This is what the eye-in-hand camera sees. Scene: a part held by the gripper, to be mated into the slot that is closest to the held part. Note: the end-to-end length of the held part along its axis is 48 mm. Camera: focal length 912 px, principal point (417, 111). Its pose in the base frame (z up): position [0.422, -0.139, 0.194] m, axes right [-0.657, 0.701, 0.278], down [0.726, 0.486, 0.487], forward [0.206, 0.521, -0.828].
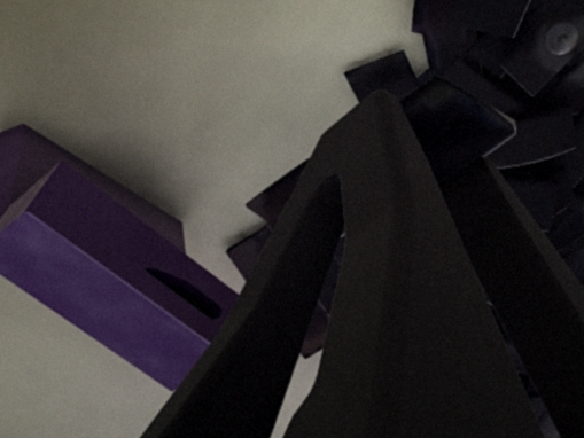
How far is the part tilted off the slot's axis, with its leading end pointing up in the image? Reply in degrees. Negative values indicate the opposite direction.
2

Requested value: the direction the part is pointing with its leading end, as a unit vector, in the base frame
[0.89, 0.02, -0.45]

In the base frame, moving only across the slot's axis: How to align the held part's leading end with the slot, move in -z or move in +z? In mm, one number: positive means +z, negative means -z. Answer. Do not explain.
-2.2

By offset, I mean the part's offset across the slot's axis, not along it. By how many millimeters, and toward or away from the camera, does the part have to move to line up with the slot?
2.9 mm away from the camera.
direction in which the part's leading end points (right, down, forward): [-0.70, 0.44, 0.56]
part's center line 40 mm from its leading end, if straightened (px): (450, 119)
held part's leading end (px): (279, 229)

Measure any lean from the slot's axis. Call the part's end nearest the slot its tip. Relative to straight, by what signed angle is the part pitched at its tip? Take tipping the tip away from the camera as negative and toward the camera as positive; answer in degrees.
-3°

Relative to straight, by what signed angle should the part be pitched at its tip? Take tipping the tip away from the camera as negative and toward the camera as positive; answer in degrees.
+3°
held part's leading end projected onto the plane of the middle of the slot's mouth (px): (175, 297)
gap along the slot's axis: 31.0 mm
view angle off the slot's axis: 41°

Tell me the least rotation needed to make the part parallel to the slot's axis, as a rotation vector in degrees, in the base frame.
[0, -4, -1]
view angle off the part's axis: 45°

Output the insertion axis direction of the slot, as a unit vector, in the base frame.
[0.92, 0.00, -0.39]
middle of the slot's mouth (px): (184, 289)

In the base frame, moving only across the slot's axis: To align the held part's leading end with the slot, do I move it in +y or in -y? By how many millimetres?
+y, 1.6 mm
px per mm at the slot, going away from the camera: 4.1
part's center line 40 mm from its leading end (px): (447, 129)
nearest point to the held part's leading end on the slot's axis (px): (288, 222)
